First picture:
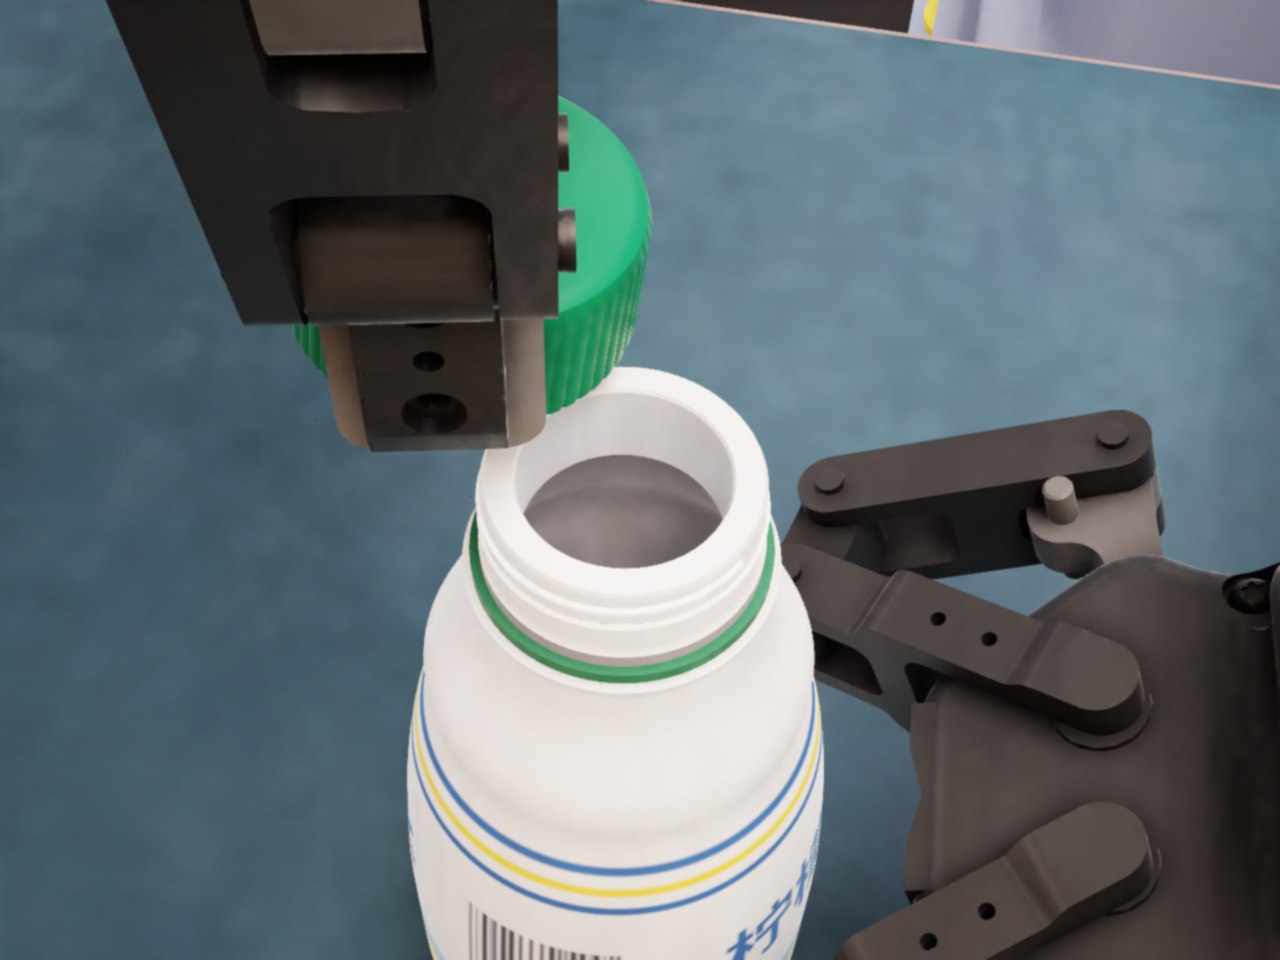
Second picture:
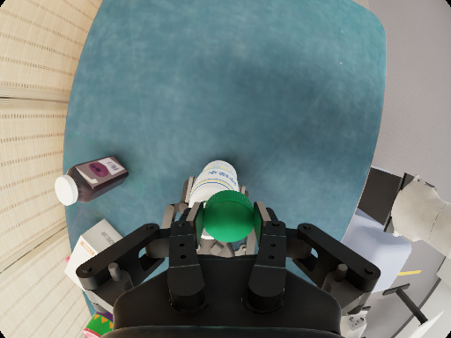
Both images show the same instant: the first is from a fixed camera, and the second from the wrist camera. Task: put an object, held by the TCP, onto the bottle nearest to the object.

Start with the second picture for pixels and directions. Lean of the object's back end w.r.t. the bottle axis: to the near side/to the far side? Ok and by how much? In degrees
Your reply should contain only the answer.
Far side, 6°
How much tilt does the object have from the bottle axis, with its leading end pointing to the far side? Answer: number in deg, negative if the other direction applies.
-6
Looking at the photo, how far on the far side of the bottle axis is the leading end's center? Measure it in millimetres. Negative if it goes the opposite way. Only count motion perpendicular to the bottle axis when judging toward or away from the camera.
-21.2
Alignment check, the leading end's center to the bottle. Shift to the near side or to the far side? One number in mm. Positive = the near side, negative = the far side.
-21.2
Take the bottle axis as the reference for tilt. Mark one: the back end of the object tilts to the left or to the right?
right
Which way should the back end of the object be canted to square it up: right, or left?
It should be canted left.
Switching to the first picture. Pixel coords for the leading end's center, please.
(461, 292)
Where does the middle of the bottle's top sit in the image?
(624, 474)
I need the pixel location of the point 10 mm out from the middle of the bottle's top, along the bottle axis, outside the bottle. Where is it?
(625, 422)
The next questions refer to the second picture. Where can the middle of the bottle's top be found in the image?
(207, 224)
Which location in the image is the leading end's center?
(228, 211)
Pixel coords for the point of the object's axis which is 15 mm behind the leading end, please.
(228, 221)
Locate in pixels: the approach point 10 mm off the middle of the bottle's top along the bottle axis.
(206, 229)
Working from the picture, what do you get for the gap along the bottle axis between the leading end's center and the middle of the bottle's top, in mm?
10.8 mm
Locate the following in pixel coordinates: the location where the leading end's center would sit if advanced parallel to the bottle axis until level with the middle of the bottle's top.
(228, 207)
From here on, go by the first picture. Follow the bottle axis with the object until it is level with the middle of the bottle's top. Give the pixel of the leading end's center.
(467, 351)
